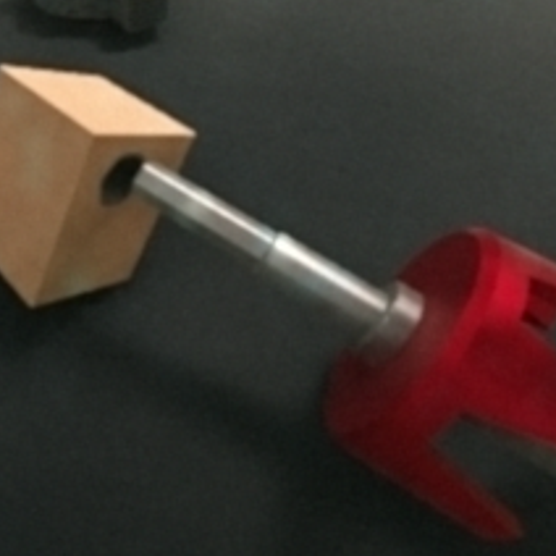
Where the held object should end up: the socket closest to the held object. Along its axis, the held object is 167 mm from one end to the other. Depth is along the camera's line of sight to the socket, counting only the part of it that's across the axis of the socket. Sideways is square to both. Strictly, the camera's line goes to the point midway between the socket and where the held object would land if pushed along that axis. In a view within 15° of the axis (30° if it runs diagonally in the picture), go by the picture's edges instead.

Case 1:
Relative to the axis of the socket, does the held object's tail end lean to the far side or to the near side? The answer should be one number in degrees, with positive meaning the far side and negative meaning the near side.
20
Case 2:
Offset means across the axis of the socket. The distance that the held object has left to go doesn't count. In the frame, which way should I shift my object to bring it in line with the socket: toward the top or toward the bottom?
bottom
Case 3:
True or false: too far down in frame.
False
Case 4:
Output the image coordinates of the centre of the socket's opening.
(122, 179)
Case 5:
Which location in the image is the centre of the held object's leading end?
(139, 176)
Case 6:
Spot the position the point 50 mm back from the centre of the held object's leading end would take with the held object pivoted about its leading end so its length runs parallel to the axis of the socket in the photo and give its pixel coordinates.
(300, 292)
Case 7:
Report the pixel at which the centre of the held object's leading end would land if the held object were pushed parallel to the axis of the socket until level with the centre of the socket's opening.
(128, 168)
